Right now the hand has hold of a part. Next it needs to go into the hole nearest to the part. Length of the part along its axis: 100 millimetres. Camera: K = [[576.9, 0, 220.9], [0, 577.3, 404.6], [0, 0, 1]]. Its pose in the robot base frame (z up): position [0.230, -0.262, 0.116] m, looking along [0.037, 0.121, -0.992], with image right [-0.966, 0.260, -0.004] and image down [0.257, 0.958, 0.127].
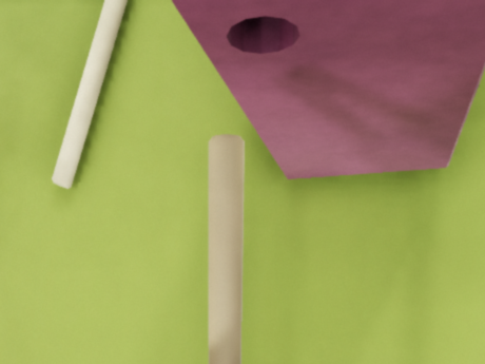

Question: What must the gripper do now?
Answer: Swing the part's back end 7° to the near side, pivoting on its leading end. Shift the part 4.1 mm right and 1.9 mm to the near side. Then guide it straight in.
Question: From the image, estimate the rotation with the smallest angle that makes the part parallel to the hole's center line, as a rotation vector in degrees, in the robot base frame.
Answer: [7, -2, 0]
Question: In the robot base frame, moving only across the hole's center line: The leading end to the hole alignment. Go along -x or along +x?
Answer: -x
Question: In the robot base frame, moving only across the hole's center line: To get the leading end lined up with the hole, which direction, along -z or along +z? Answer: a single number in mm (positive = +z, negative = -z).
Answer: 2.1
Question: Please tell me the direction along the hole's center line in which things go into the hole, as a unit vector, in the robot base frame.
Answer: [-0.26, -0.97, 0.00]
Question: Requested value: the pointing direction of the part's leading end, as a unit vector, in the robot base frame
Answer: [-0.26, -0.96, 0.13]
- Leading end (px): x=226, y=137
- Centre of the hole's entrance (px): x=263, y=36
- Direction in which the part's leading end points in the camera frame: [0.01, -0.97, -0.25]
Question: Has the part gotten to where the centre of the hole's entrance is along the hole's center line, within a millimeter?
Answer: No
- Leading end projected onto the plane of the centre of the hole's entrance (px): x=226, y=45
